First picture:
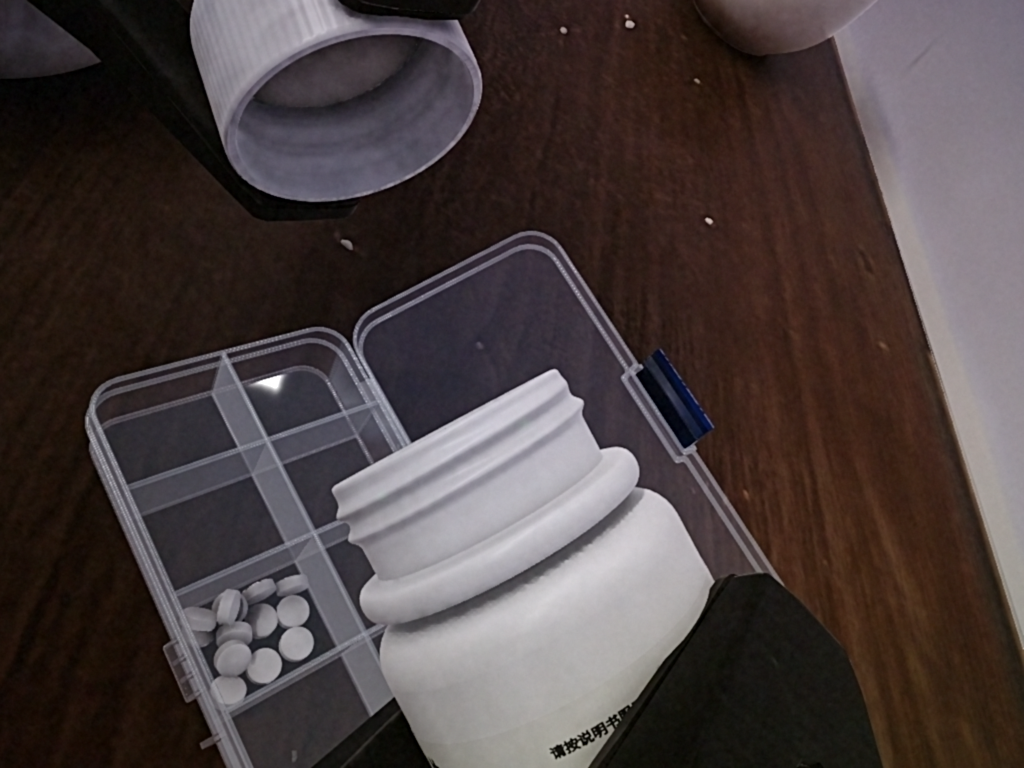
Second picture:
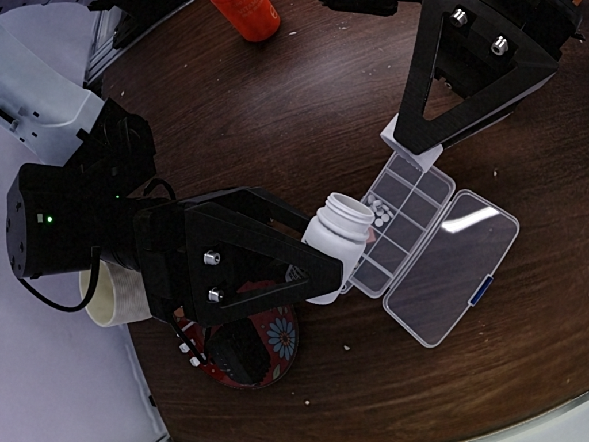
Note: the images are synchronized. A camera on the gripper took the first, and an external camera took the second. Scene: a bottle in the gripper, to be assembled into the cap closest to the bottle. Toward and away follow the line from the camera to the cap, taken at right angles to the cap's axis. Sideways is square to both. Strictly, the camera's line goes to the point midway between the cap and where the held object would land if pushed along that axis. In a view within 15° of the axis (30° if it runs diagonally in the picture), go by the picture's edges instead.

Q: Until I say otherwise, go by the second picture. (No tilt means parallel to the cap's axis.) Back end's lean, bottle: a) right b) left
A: a
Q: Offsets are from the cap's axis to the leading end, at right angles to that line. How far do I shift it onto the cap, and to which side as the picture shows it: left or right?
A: 3.2 mm to the right
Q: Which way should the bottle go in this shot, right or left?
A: It should go right.
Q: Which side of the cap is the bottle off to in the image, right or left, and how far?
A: Left, 3.2 mm
